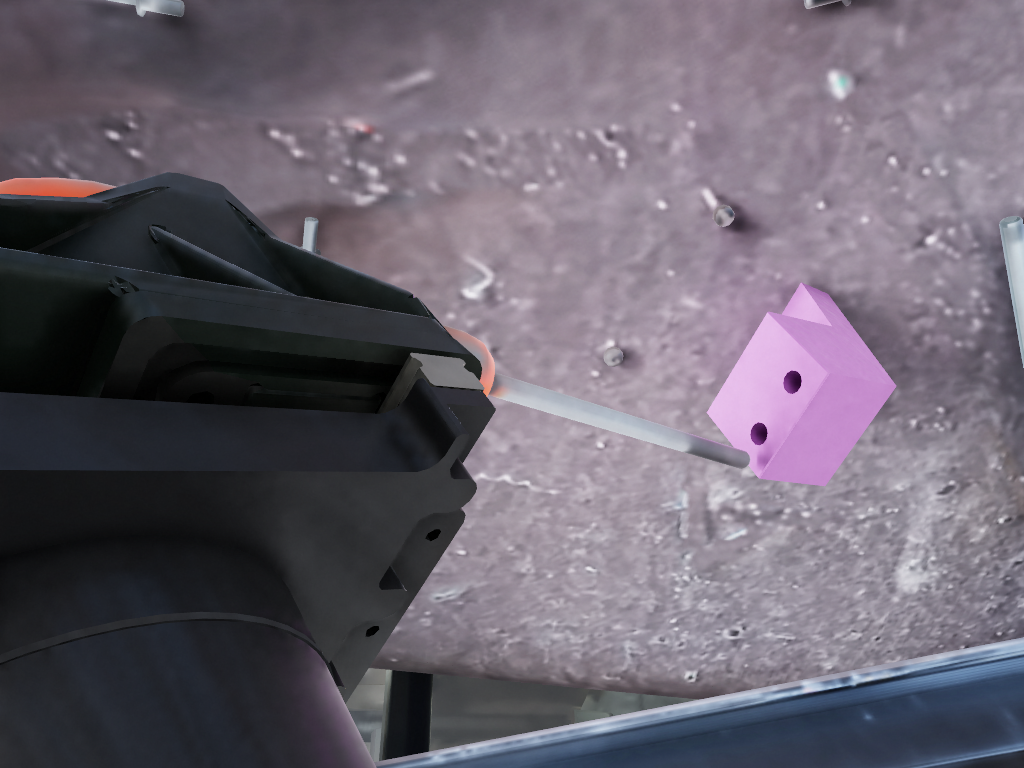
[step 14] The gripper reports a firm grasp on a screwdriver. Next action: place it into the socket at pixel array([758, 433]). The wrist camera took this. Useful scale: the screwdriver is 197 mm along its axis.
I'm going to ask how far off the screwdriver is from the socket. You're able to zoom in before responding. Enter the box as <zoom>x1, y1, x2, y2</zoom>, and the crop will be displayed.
<zoom>650, 410, 780, 540</zoom>
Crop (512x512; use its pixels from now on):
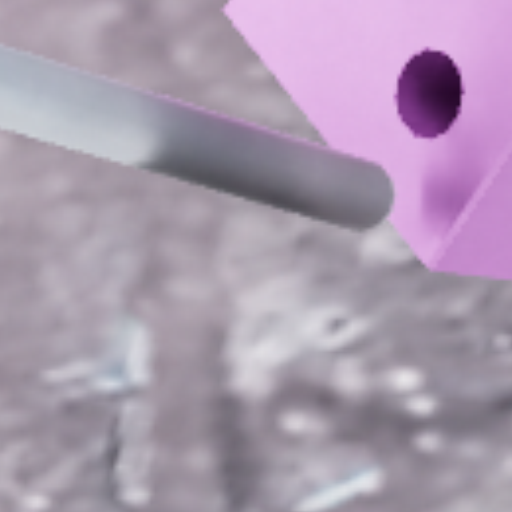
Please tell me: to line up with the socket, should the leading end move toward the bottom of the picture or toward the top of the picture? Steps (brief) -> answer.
Leading end at (377, 200), socket at (428, 93)
Gap along the axis ≈ 5.3 mm
Pushed straight in, it lands at (432, 207)
Its miss has a component of 112.4 px toward the bottom of the picture
Scale that way ≈ 13.77 px/mm
Offset = 112.4 / 13.77 = 8.2 mm
So: Up
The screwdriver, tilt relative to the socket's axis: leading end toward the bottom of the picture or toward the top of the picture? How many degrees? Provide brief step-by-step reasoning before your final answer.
Leading end at (377, 200)
30 mm back along its center line: (61, 102)
If it were straight, that would be at (48, 159)
The difference has a component of 58.5 px toward the top of the picture
At about 14.76 px/mm, that's 58.5 / 14.76 = 4.0 mm
Its back end leans asin(4.0 / 30) = 8° that way, so its leading end points toward the bottom of the picture
So: 8° down
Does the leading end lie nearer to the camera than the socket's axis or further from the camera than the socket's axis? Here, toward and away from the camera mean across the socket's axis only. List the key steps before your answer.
Leading end at (377, 200), socket at (428, 93)
Gap along the axis ≈ 5.3 mm
Pushed straight in, it lands at (432, 207)
Its miss has a component of 17.8 px nearer to the camera
Scale that way ≈ 9.91 px/mm
Offset = 17.8 / 9.91 = 1.8 mm
So: Nearer
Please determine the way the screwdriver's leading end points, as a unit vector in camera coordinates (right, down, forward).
[0.83, 0.26, 0.48]
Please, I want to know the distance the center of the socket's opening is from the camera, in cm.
27.9 cm
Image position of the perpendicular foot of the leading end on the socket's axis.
(374, 85)
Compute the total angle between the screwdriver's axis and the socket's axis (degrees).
8
